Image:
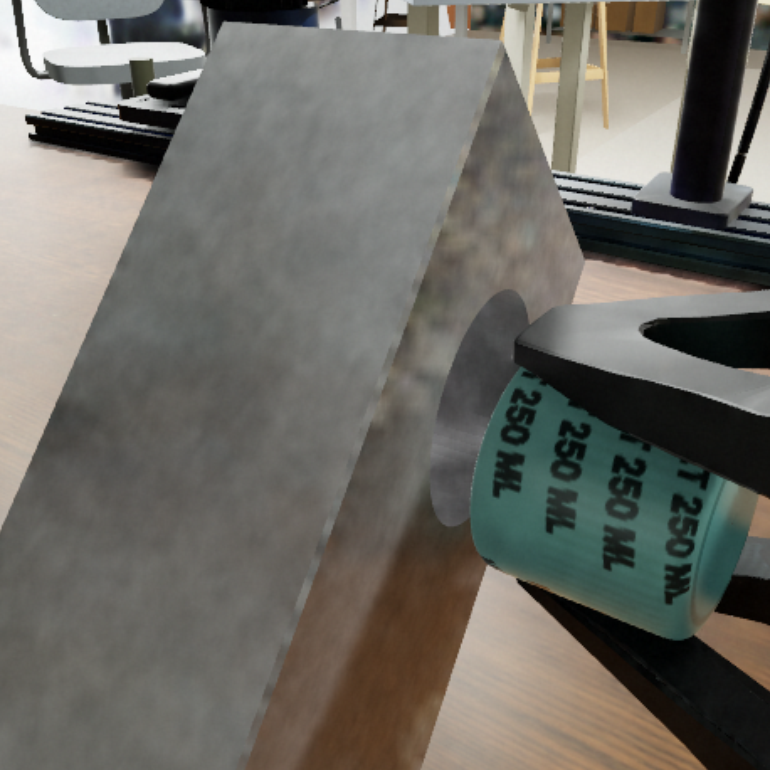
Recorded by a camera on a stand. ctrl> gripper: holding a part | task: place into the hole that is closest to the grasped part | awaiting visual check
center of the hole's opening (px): [484, 409]
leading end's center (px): [527, 451]
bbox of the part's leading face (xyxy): [462, 337, 581, 563]
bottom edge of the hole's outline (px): [452, 526]
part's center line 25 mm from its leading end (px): [705, 514]
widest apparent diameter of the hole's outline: 245 px
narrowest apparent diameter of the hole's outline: 79 px
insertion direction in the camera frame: [-0.87, -0.23, 0.44]
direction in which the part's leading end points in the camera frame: [-0.79, -0.25, 0.56]
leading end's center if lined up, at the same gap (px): [527, 420]
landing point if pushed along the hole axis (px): [485, 439]
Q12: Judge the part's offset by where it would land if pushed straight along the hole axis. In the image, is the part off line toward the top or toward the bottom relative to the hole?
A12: Toward the bottom
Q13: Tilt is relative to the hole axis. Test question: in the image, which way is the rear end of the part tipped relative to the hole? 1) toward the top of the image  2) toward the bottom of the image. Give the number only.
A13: 2
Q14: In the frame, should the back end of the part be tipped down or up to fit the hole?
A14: up
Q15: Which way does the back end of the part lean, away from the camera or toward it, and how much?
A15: Toward the camera, 8 degrees.
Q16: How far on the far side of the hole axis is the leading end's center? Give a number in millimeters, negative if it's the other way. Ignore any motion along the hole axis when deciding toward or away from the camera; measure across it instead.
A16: 4.0
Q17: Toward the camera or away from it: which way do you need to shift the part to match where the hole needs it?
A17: Toward
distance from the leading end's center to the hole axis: 5.8 mm
